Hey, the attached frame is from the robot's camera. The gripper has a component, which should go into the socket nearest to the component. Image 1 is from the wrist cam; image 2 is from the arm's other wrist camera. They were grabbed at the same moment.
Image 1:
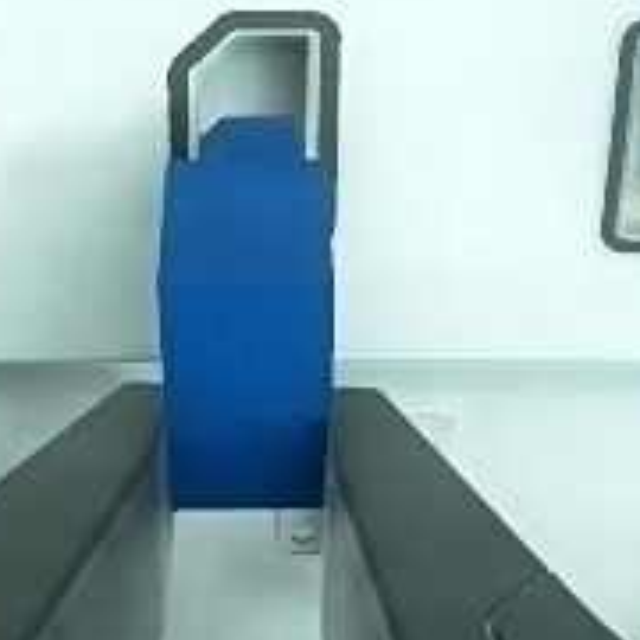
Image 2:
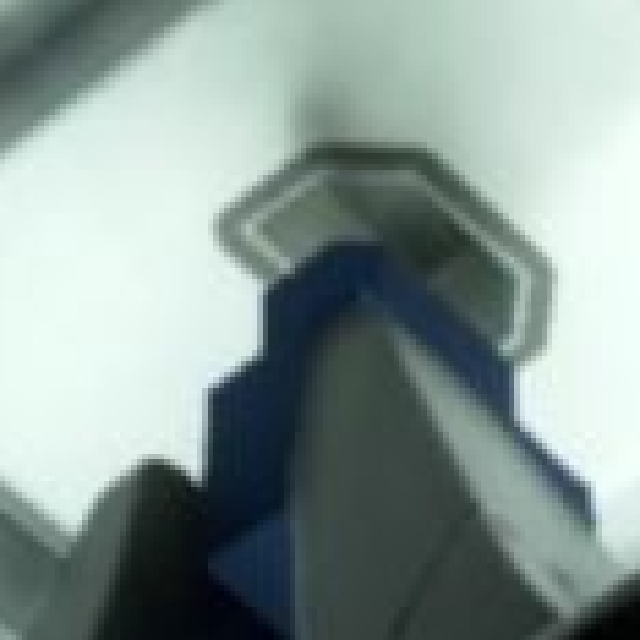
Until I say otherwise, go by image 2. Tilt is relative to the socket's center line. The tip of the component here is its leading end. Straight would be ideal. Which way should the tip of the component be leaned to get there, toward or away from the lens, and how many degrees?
Toward the lens, 3.6°
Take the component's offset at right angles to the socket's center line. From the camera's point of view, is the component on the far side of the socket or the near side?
The near side
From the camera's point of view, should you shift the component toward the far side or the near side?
The far side
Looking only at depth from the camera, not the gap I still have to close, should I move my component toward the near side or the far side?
Toward the far side.
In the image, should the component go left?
No
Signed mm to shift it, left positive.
-0.8 mm
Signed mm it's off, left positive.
0.8 mm
